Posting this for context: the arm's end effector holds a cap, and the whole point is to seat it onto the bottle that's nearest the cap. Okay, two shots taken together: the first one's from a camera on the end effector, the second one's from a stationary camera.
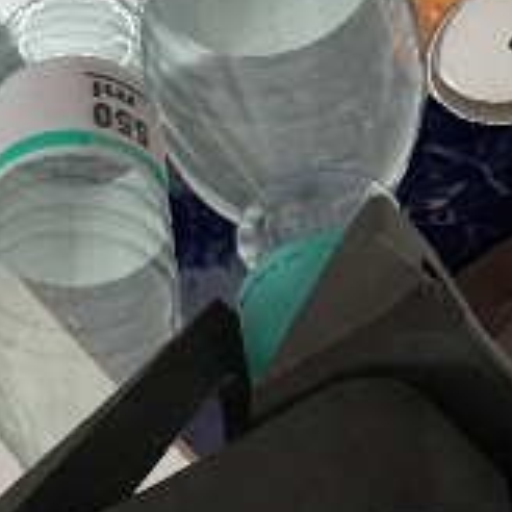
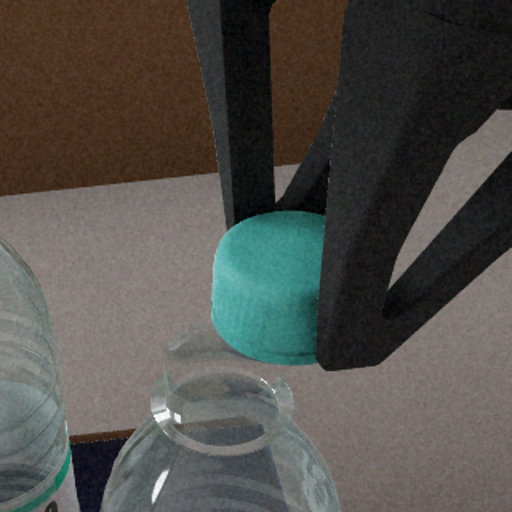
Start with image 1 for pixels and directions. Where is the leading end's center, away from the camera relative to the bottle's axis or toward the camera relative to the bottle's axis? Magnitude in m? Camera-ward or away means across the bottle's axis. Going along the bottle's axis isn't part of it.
toward, 0.0132 m
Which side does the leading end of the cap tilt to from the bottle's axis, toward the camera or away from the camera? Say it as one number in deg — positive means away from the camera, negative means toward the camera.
+0.7
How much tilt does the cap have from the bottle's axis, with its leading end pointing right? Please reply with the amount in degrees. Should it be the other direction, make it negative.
-0.4
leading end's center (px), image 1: (330, 293)
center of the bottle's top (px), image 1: (320, 235)
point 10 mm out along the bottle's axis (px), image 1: (329, 275)
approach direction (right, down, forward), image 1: [-0.18, -0.72, 0.67]
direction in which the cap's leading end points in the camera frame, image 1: [-0.18, -0.71, 0.68]
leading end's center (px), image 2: (287, 314)
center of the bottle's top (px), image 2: (221, 398)
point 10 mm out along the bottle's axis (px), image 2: (222, 366)
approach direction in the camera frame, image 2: [0.08, 0.75, 0.66]
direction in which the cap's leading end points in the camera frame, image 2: [0.07, 0.74, 0.67]
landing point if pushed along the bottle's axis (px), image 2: (281, 398)
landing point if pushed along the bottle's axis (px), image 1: (308, 189)
